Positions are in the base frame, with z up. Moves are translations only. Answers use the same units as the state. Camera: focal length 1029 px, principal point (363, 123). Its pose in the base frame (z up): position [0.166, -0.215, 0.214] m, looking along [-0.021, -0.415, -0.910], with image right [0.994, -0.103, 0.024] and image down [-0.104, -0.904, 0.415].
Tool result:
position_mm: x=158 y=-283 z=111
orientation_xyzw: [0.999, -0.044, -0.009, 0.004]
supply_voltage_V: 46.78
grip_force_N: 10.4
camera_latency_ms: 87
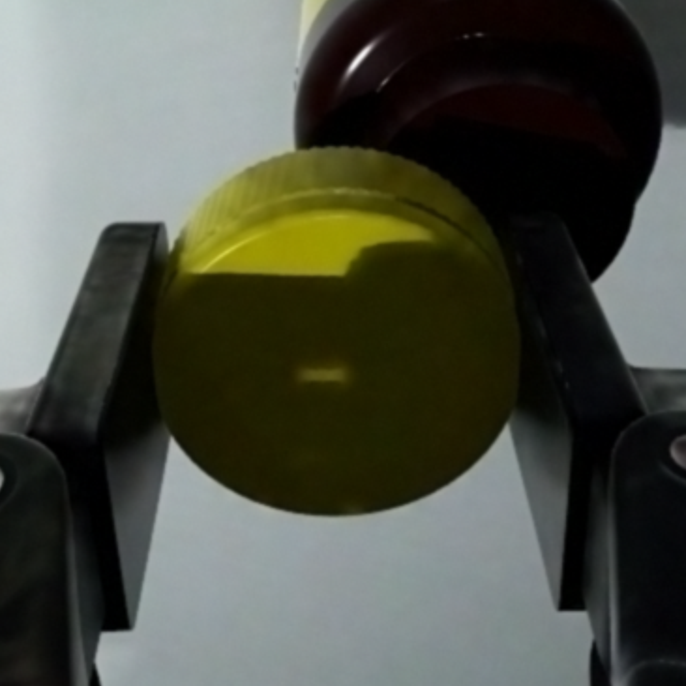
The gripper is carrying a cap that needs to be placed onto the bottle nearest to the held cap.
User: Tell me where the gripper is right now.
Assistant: x=158 y=-283 z=111
